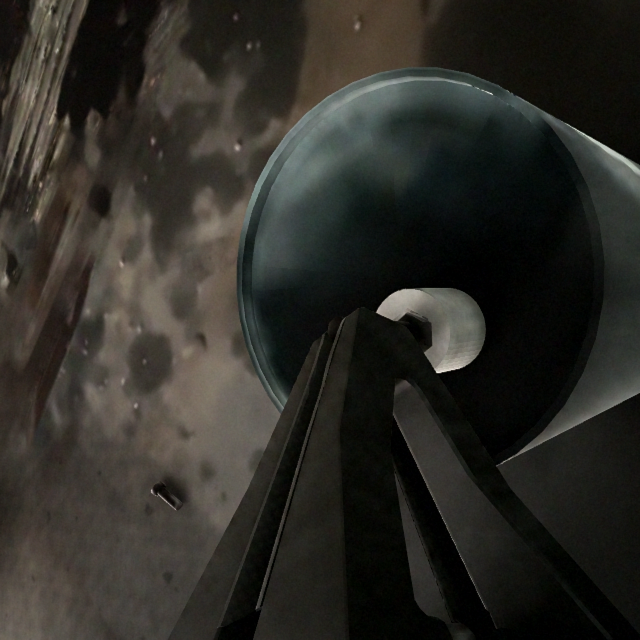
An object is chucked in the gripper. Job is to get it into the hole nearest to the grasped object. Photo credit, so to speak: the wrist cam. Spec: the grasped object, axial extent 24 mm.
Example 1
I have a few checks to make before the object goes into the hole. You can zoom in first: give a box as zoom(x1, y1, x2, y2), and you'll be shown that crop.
zoom(280, 230, 480, 430)
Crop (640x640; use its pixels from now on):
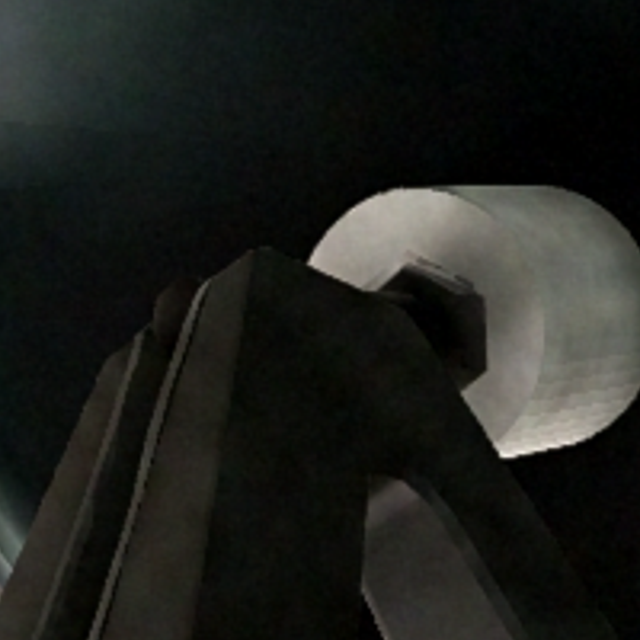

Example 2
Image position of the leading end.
(442, 338)

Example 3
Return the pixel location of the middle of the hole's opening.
(415, 329)

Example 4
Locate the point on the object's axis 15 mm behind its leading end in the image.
(284, 332)

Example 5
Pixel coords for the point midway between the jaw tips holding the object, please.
(270, 336)

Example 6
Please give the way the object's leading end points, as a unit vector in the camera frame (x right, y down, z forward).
[0.72, 0.04, 0.70]

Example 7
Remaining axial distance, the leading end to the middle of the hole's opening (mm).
2 mm

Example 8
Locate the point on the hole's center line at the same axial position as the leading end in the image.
(403, 331)

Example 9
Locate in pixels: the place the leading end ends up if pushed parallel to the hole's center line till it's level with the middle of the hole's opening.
(454, 336)

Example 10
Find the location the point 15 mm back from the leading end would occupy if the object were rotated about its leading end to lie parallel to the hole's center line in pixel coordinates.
(321, 352)

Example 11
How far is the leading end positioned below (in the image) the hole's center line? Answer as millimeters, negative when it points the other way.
1

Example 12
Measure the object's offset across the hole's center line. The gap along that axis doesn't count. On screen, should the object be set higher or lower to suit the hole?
higher

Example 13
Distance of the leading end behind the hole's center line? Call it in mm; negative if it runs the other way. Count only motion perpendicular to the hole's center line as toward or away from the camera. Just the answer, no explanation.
-3

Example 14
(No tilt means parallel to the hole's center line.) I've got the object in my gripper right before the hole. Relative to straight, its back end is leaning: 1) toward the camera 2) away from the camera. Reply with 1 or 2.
2

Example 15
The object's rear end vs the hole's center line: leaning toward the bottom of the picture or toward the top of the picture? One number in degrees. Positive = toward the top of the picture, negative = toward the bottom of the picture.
5.6
